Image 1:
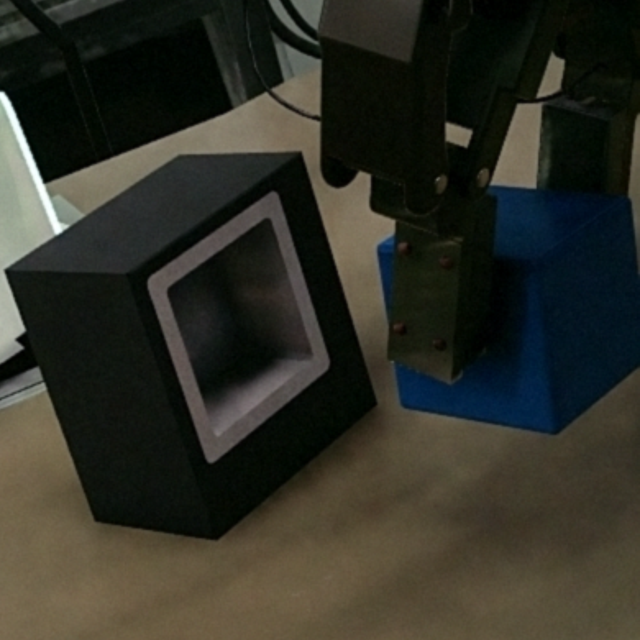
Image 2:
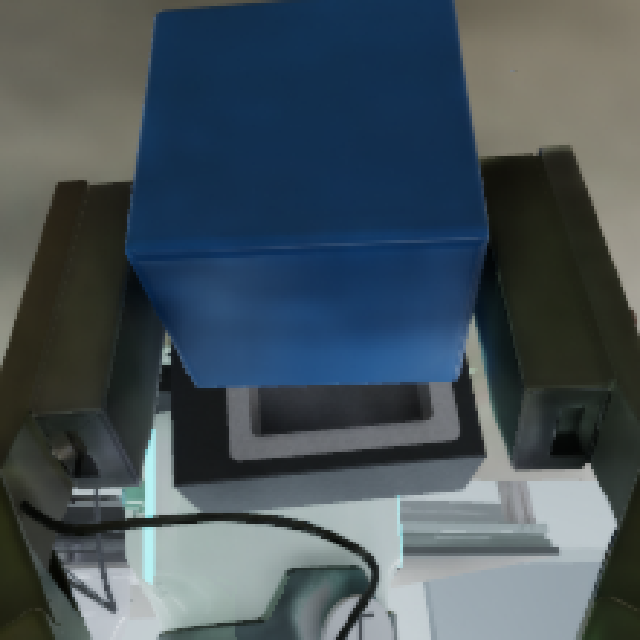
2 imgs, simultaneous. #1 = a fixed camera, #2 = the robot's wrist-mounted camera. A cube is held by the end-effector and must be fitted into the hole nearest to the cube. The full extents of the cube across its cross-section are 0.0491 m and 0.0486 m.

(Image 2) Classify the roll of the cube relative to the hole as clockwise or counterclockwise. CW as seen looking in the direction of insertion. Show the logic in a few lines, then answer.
Across its leading end, its midline runs from [201, 278] to [447, 268]
Matched to the hole, that would run from [201, 287] to [445, 259]
So it's rolled about 5° clockwise
Answer: Clockwise
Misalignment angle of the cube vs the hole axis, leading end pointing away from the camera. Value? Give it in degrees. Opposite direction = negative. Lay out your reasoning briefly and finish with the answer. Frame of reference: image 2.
Leading end at [322, 273]
30 mm back along its center line: [311, 184]
If it were straight, that would be at [314, 198]
The difference has a component of 14.9 px away from the camera
At about 5.19 px/mm, that's 14.9 / 5.19 = 2.9 mm
Its rear end leans asin(2.9 / 30) = 6° that way, so its leading end points toward the camera
Answer: -6
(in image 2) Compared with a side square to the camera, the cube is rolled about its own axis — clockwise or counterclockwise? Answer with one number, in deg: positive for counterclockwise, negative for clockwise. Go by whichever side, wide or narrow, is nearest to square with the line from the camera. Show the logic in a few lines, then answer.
Across its leading end, its midline runs from [201, 278] to [447, 268]
Square to the camera, that would run from [201, 288] to [445, 259]
So it's rolled about 5° clockwise
Answer: -5
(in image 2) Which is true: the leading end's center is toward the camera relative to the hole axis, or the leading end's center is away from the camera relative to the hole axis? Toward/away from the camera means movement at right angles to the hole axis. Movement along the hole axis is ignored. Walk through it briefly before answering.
Image 2: leading end at [322, 273], hole at [332, 342]
Image 1: leading end at [436, 293], hole at [242, 325]
Let g be the gap along the axis, d the offset away from image 2's camera, and s the offset to the right in image 2
s ≈ -0.9 mm
In image 2 it looks 13.7 mm out along the axis: 0.34 g + 0.94 d + 0.01 s = 13.7
In image 1 it looks 52.5 mm out along the axis: 0.74 g + 0.32 d - 0.59 s = 52.5
Solving: g = 75.8 mm, d = -12.8 mm
Answer: Toward
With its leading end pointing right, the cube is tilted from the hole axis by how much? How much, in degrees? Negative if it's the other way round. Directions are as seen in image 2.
1
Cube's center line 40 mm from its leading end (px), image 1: [563, 310]
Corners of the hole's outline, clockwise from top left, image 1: [165, 289], [269, 214], [314, 358], [215, 438]
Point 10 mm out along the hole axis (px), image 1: [267, 326]
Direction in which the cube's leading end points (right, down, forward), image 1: [-0.73, -0.11, 0.67]
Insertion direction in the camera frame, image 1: [-0.70, -0.03, 0.71]
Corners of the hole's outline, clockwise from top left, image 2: [240, 273], [406, 255], [434, 419], [251, 437]
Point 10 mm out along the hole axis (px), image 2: [331, 330]
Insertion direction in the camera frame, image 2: [0.09, 0.45, 0.89]
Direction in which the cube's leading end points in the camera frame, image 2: [0.11, 0.53, 0.84]
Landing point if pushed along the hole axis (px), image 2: [333, 384]
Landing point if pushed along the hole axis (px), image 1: [233, 286]
